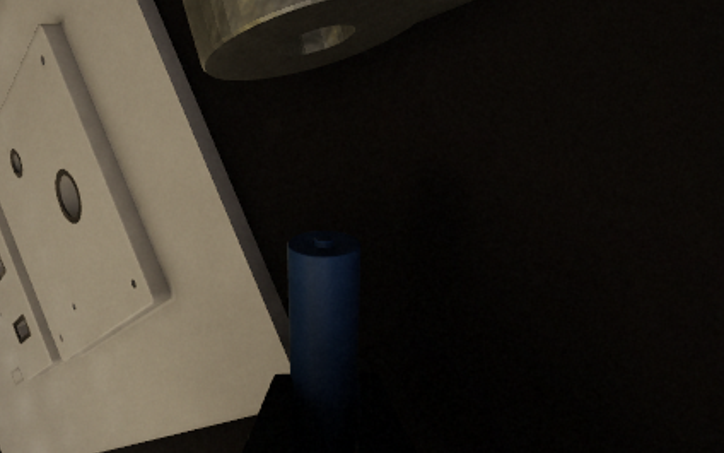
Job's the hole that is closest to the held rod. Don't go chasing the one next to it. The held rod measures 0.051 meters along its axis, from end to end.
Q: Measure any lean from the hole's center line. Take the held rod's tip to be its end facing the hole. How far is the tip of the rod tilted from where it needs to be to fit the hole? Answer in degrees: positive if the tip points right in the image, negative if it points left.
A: +15°
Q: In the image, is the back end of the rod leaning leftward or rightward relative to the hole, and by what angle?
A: Leftward, 15°
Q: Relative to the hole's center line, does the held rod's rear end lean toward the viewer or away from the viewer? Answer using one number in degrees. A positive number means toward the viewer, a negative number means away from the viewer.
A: -18
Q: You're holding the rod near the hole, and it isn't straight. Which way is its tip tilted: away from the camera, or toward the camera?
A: toward
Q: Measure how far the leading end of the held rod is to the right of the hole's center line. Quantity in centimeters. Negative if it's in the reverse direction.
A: -0.88
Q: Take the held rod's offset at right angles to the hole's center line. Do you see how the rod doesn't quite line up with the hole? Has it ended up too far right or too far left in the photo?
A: It's ended up too far left.
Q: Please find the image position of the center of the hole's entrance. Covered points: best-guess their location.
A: (316,41)
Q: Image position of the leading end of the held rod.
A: (324,238)
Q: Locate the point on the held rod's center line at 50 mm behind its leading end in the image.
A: (324,445)
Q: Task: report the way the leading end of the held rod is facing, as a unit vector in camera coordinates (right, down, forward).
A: [0.00, -0.92, -0.38]
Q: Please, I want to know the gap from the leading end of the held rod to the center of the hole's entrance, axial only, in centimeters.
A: 3.66 cm
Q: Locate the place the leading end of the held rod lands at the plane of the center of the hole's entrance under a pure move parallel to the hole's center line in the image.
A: (272,53)
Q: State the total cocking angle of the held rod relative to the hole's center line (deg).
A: 23°
